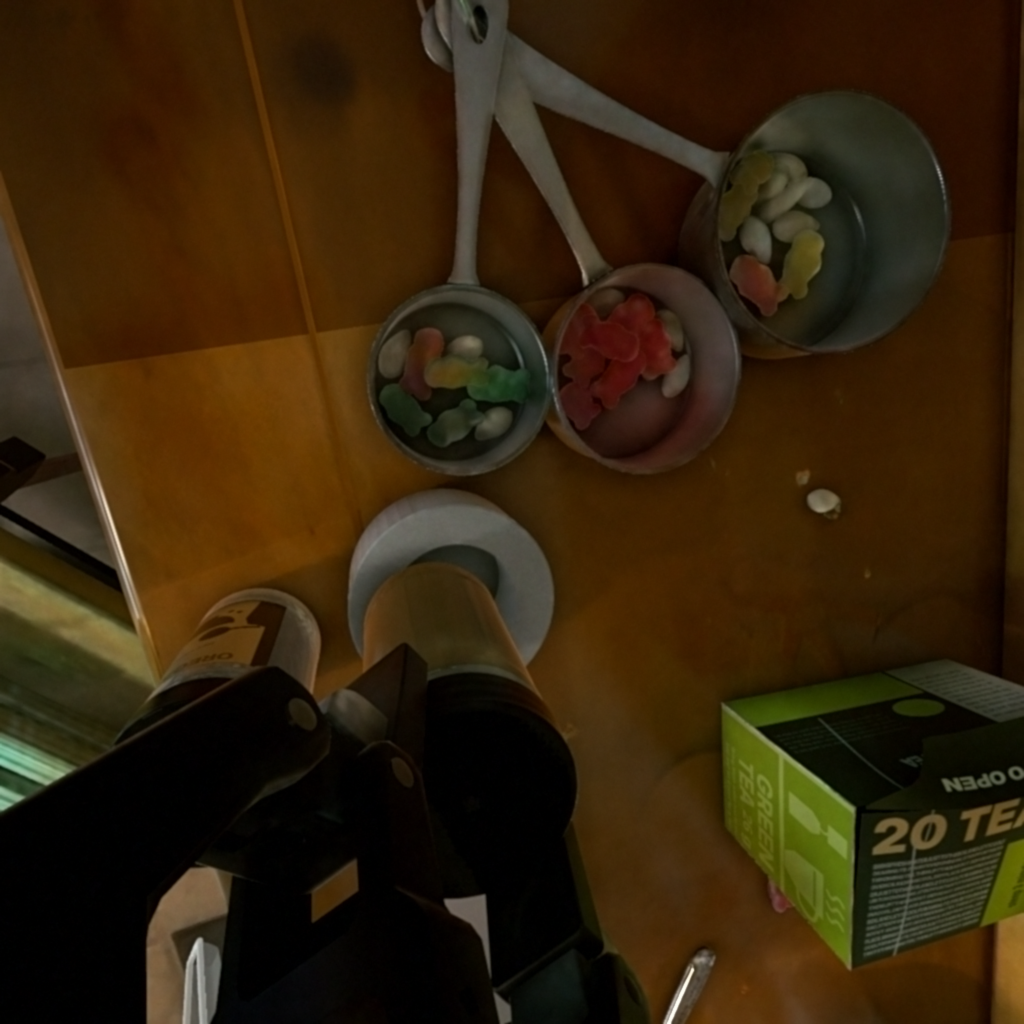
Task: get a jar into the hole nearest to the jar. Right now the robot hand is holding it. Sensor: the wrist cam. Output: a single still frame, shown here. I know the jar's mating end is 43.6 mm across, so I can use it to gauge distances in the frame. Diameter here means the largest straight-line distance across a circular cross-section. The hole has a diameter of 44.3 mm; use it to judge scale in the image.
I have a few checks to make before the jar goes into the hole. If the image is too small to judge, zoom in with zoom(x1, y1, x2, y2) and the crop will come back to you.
zoom(170, 470, 540, 840)
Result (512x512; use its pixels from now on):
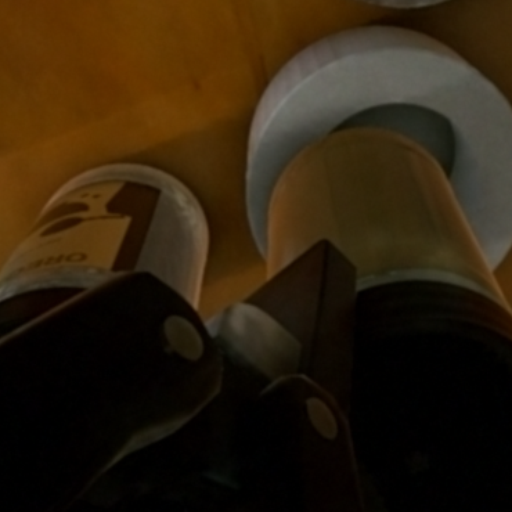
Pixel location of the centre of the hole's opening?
(394, 189)
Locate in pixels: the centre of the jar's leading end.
(361, 211)
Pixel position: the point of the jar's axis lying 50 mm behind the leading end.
(385, 319)
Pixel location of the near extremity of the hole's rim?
(365, 108)
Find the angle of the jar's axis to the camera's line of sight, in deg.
24°
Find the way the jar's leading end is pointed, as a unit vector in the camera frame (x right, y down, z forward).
[-0.21, -0.23, 0.95]
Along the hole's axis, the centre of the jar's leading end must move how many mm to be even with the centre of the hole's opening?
4.8 mm
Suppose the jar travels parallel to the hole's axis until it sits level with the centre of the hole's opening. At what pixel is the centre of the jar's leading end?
(359, 204)
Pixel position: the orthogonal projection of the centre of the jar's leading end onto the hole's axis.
(397, 195)
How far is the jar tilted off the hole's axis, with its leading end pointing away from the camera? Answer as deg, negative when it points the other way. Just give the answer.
-2
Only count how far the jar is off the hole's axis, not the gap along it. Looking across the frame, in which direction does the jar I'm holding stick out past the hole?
To the left.
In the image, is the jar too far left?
Yes
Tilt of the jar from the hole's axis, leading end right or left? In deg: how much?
right, 2°
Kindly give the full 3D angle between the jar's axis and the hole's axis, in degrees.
3°
